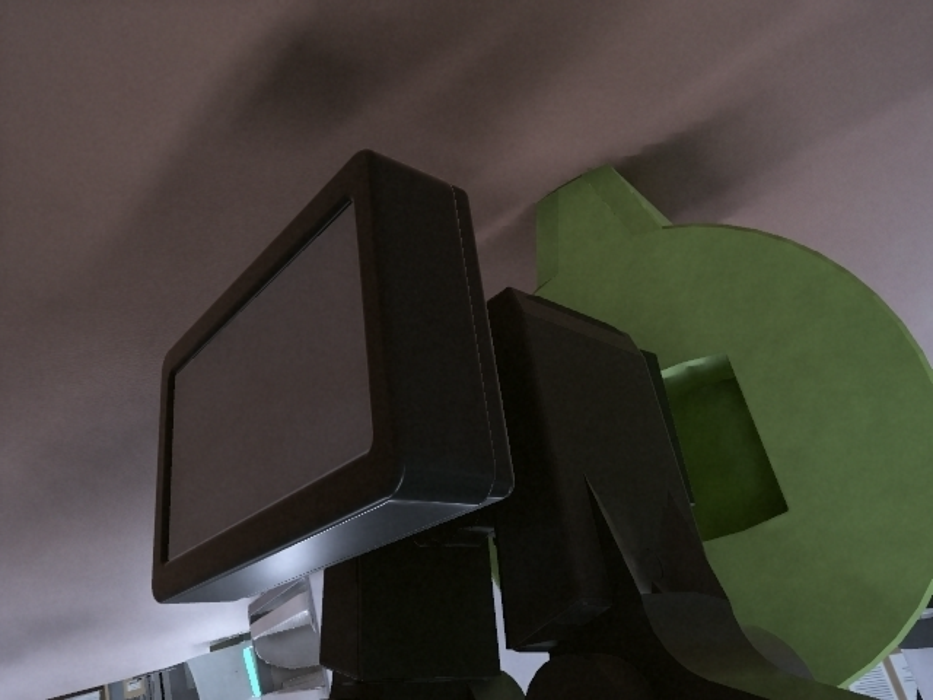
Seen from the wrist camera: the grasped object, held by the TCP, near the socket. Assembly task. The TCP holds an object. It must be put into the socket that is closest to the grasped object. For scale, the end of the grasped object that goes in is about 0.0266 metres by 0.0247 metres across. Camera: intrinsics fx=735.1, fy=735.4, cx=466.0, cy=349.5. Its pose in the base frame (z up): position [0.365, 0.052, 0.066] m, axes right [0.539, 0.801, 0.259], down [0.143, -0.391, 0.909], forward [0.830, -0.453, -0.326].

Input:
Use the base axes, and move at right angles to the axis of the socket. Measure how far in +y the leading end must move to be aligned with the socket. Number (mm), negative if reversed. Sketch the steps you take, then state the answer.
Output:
Move down in the image ≈ 0.1 mm, along [0.00, -0.38, 0.92]
Move away from the camera ≈ -7.3 mm, along [0.00, -0.92, -0.38]
y: 0.1 × -0.38 + -7.3 × -0.92 = 6.7 mm
=> 6.7
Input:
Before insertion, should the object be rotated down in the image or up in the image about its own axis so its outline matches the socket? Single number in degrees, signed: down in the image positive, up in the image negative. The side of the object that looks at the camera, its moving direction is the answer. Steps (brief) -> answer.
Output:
Across its leading end, its midline runs from [589, 385] to [620, 528]
Matched to the socket, that would run from [588, 386] to [622, 527]
So it's rolled about 2° down in the image
=> -2
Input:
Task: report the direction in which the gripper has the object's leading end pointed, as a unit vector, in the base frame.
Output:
[0.96, 0.25, 0.16]
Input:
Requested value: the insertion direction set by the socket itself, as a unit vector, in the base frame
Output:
[1.00, 0.00, 0.00]
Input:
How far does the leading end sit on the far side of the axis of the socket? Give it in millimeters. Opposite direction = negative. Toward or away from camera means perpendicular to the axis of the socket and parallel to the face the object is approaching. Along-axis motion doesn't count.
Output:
7.3
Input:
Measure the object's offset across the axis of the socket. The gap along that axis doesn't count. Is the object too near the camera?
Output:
No
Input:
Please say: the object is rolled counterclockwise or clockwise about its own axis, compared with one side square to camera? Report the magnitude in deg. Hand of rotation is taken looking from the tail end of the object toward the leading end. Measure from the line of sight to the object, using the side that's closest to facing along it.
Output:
counterclockwise, 24°
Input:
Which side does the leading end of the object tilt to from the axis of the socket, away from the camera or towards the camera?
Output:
towards
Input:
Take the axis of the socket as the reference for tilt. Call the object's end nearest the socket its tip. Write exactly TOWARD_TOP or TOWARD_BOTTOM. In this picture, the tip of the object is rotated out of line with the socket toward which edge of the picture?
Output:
TOWARD_BOTTOM
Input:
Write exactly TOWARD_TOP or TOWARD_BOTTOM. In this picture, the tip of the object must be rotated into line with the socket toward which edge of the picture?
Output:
TOWARD_TOP
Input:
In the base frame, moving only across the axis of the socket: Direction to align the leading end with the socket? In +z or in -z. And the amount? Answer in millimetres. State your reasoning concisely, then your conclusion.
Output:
Move down in the image ≈ 0.1 mm, along [0.00, -0.38, 0.92]
Move away from the camera ≈ -7.3 mm, along [0.00, -0.92, -0.38]
z: 0.1 × 0.92 + -7.3 × -0.38 = 2.9 mm
=> +z, 2.9 mm
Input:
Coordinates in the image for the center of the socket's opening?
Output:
[666, 458]
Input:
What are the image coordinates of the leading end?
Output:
[604, 453]
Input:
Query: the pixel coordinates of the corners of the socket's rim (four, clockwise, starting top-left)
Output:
[563, 410], [723, 346], [792, 517], [612, 567]
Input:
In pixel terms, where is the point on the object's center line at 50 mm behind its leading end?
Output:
[319, 412]
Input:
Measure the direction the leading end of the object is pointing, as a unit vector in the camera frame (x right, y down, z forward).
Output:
[0.76, 0.18, 0.63]
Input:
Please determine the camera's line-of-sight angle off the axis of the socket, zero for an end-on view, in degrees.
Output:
18°
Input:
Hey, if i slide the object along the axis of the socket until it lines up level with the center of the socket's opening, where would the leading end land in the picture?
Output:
[622, 455]
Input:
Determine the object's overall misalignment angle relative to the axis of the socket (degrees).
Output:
17°
